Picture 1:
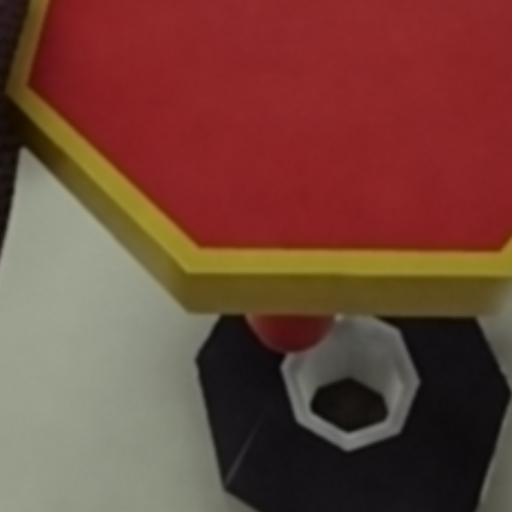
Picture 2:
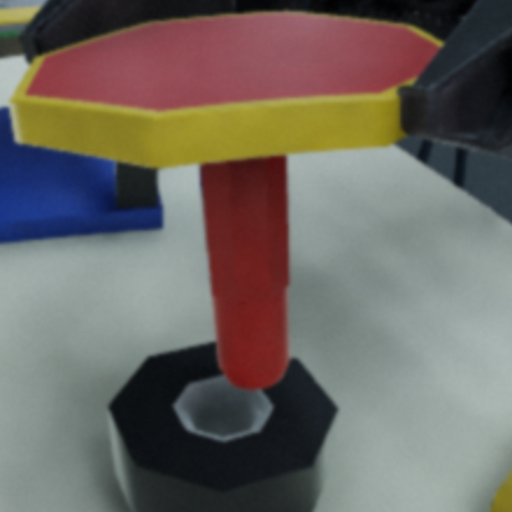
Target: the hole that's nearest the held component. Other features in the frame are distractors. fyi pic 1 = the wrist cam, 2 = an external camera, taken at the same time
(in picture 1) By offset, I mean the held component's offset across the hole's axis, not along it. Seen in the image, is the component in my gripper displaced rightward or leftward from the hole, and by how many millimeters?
Leftward, 8.6 mm
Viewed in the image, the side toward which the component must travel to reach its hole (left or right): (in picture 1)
Right
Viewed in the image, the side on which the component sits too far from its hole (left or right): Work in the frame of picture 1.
Left
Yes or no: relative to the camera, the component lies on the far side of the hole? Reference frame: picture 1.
Yes
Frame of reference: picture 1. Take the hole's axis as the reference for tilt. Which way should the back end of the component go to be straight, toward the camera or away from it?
Toward the camera, by 4°.
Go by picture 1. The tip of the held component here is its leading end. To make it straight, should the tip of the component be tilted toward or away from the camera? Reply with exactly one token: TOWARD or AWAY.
AWAY
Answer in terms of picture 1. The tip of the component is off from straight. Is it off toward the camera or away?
toward
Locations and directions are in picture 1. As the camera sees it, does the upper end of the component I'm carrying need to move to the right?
No
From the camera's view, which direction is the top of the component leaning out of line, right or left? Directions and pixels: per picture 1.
Right
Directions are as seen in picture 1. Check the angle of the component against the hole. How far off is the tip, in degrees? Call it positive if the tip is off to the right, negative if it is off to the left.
-5°
